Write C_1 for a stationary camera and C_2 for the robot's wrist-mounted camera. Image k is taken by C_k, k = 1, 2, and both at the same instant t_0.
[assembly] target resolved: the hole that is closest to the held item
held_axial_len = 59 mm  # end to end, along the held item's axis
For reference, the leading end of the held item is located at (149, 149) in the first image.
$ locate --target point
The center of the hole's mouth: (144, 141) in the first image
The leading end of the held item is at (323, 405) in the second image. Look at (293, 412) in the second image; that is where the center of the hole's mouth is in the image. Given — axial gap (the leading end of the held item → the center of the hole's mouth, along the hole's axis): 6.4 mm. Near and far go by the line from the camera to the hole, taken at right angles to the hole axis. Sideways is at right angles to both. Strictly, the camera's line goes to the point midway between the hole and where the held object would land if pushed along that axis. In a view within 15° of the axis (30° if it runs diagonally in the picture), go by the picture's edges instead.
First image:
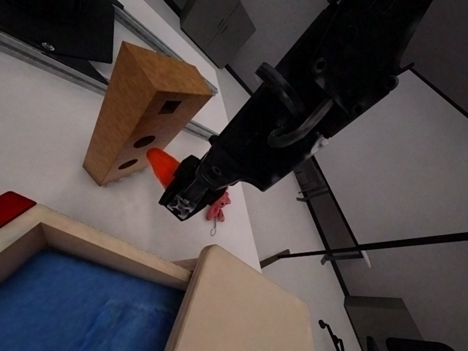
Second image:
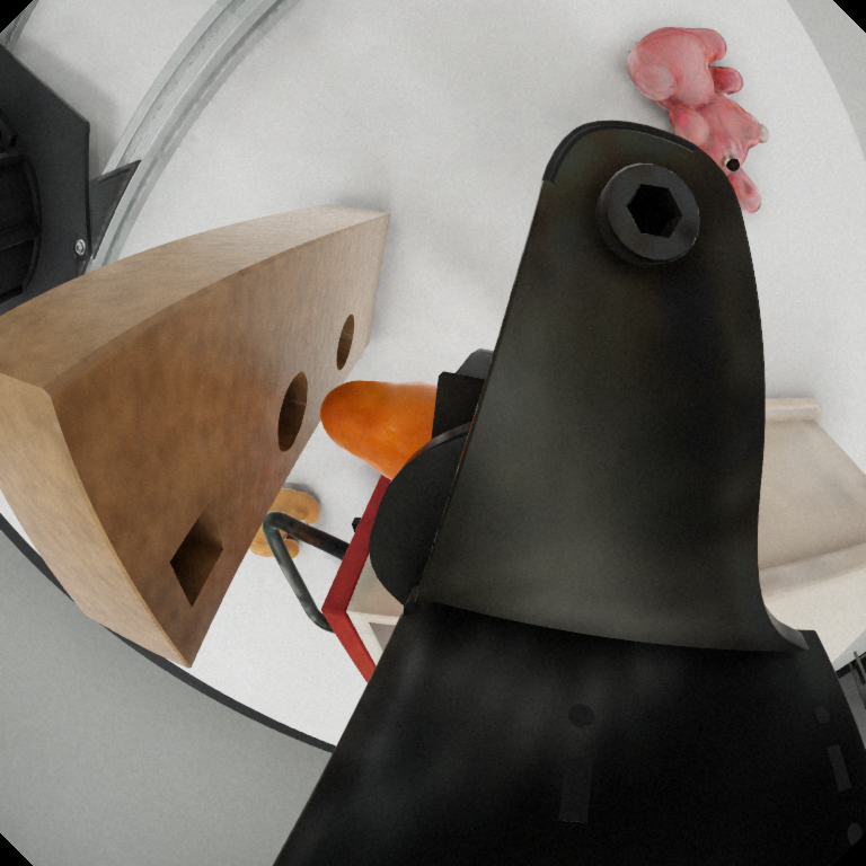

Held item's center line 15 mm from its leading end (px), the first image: (161, 162)
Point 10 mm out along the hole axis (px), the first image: (152, 151)
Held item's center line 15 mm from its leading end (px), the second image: (381, 424)
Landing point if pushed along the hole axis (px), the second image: (298, 399)
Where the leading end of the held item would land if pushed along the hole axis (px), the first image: (145, 143)
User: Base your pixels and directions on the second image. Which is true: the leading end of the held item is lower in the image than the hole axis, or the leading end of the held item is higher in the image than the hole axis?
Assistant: Higher
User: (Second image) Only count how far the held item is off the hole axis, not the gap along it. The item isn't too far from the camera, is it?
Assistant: Yes, it is.
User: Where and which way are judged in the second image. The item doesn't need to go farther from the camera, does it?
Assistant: No, it doesn't.
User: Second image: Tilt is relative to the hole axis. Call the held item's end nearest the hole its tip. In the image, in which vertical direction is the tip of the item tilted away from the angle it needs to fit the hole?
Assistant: Up
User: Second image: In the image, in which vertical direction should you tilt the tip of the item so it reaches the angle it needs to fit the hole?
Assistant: Down
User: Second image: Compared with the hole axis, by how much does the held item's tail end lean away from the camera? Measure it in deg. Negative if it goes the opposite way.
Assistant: -8.6
